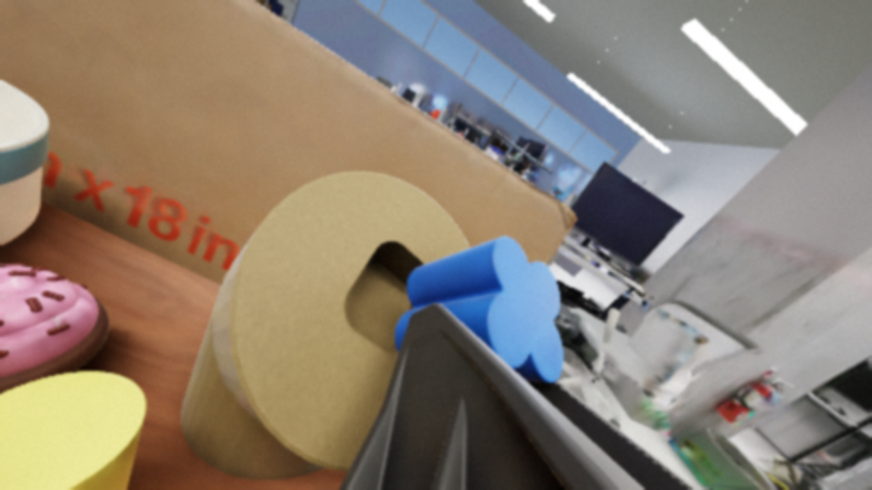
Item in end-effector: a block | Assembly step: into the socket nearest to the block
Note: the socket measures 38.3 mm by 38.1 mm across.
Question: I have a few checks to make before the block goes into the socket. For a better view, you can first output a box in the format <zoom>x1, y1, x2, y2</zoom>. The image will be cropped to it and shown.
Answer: <zoom>290, 140, 630, 480</zoom>
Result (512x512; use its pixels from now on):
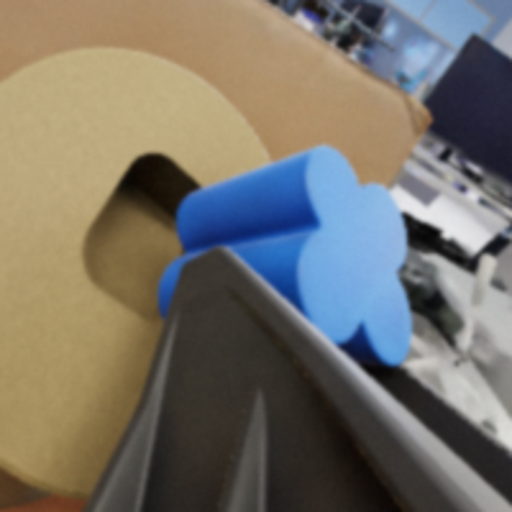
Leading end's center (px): [224, 270]
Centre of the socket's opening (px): [168, 240]
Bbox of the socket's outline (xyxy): [64, 137, 240, 350]
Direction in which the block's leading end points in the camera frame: [-0.66, 0.28, 0.70]
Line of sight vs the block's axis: 42.0 degrees
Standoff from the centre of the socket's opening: 5 mm
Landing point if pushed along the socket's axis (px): [210, 271]
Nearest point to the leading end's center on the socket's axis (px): [181, 237]
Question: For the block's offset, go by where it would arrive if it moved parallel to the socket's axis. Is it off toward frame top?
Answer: No
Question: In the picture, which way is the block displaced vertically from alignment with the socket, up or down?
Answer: Down
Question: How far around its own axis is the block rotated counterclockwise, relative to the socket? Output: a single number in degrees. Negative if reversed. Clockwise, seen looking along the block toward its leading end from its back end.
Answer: 13.5
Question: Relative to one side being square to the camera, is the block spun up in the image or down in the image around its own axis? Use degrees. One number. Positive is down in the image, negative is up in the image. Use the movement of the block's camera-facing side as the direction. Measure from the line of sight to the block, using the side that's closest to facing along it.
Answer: -22.8
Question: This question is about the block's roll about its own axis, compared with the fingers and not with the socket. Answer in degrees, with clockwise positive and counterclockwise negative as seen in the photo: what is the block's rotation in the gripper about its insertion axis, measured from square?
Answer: -5.2°
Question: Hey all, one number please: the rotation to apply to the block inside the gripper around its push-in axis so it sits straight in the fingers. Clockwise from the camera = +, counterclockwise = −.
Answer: 5.2°
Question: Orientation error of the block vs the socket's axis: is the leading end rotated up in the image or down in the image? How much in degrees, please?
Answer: 1.2 degrees down
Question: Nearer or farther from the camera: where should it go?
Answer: nearer
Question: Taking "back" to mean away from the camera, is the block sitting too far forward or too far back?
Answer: too far back
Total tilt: 1.5 degrees
